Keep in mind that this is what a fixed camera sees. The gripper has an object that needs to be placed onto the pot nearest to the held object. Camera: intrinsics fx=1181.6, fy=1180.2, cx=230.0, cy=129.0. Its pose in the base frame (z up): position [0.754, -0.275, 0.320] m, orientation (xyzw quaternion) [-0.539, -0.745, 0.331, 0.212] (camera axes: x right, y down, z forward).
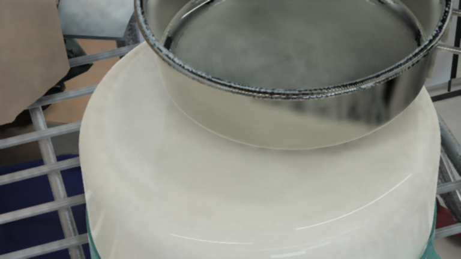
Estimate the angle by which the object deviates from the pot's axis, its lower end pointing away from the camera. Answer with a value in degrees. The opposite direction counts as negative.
0
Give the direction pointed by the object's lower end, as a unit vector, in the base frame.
[0.00, 0.00, -1.00]
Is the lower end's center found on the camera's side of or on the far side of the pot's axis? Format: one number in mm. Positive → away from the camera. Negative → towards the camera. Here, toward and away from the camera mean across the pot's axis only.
11
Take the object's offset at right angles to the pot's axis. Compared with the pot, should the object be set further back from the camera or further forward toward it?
Further forward
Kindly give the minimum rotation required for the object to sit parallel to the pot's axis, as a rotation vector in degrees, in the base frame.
[0, 0, 0]
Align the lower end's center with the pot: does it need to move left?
Yes
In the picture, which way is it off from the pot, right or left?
right
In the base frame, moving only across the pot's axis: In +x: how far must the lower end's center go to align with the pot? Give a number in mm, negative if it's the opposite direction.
15
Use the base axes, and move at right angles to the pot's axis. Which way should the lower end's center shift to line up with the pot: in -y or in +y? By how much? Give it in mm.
-y, 9 mm
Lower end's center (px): x=293, y=60
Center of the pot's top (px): x=254, y=110
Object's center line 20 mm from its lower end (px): x=292, y=12
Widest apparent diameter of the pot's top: 323 px
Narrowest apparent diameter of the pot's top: 222 px
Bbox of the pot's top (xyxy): [94, 10, 417, 231]
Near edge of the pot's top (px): x=255, y=233
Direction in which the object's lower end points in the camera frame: [0.04, 0.72, 0.69]
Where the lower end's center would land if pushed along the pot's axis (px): x=293, y=86
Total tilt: 0°
